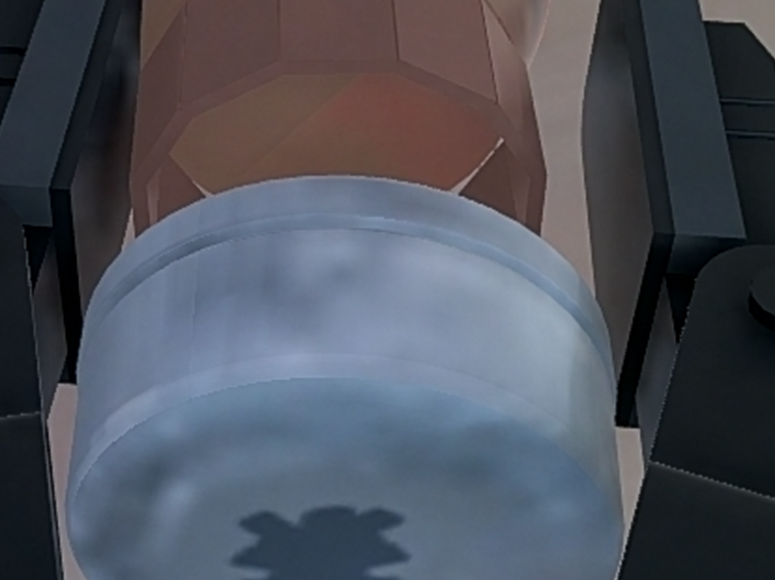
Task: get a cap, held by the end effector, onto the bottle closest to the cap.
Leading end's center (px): (345, 364)
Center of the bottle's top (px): (338, 219)
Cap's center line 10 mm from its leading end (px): (340, 470)
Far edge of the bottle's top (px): (342, 358)
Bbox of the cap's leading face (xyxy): [84, 172, 610, 519]
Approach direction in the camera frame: [0.00, -0.65, 0.76]
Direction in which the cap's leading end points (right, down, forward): [0.06, -0.65, 0.76]
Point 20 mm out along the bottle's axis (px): (343, 410)
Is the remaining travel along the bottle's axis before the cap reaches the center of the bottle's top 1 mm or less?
No
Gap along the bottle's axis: 13.7 mm
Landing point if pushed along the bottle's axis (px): (341, 239)
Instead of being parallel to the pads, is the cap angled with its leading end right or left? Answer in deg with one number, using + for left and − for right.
+1.3
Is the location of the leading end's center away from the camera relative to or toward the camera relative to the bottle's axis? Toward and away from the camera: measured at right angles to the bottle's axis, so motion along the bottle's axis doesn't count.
Away
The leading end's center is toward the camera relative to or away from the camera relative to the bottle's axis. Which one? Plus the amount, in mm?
2.3 mm away
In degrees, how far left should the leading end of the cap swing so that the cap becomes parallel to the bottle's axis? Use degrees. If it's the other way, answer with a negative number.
+3.5
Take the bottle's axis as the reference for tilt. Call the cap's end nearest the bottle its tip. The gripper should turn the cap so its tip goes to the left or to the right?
So the tip goes to the left.
